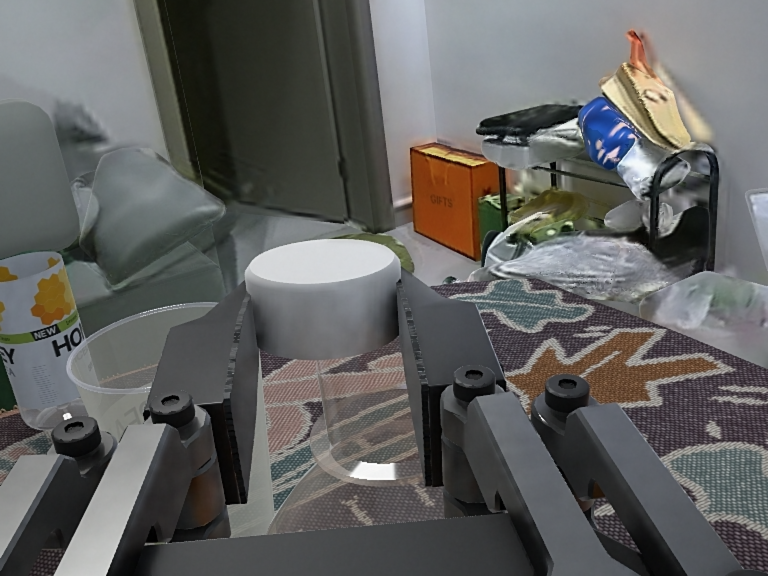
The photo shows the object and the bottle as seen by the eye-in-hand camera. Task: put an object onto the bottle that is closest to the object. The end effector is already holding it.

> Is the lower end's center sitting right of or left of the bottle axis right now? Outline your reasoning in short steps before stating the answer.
Lower end at (327, 328), bottle at (395, 423)
Gap along the axis ≈ 20.2 mm
Pushed straight on, it lands at (340, 409)
Its miss has a component of 52.1 px left
Scale that way ≈ 4.58 px/mm
Offset = 52.1 / 4.58 = 11.4 mm
Answer: Left
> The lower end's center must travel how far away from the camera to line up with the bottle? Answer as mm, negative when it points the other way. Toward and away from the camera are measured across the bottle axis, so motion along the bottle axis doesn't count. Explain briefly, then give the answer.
Lower end at (327, 328), bottle at (395, 423)
Gap along the axis ≈ 20.2 mm
Pushed straight on, it lands at (340, 409)
Its miss has a component of 22.6 px away from the camera
Scale that way ≈ 2.41 px/mm
Offset = 22.6 / 2.41 = 9.4 mm
Answer: -9.4
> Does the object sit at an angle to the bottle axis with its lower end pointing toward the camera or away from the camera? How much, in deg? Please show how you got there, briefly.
If it were straight, the object would be seen about 65° from end-on
It's seen about 68° from end-on
Its rear end leans 68 - 65 = 3° away from the camera, so its lower end points toward the camera
Answer: Toward, 3°
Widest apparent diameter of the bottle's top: 173 px
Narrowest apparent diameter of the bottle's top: 94 px
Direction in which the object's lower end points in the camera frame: [0.05, 0.94, 0.34]
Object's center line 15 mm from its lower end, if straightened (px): (317, 263)
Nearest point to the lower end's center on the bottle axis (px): (384, 339)
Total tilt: 5°
